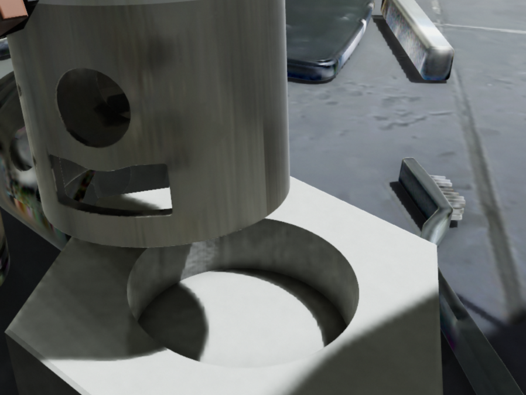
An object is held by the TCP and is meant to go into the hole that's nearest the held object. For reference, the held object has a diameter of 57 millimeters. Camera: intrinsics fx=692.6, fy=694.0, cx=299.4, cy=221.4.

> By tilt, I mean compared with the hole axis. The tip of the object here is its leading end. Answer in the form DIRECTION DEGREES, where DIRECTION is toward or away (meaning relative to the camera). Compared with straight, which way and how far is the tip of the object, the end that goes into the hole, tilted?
toward 8.1
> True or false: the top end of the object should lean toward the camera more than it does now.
True
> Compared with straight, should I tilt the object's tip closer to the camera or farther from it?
Farther from the camera.
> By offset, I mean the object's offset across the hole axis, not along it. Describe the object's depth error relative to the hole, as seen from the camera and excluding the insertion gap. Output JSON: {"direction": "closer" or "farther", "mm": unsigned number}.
{"direction": "farther", "mm": 5.7}
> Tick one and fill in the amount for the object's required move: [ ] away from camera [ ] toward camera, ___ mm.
Toward camera, 5.7 mm
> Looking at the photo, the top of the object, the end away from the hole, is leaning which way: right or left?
left
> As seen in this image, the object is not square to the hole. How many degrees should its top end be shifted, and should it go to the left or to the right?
4.4 degrees, to the right
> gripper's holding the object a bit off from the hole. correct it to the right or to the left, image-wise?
to the right
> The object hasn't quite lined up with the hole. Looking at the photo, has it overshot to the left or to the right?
It has overshot to the left.
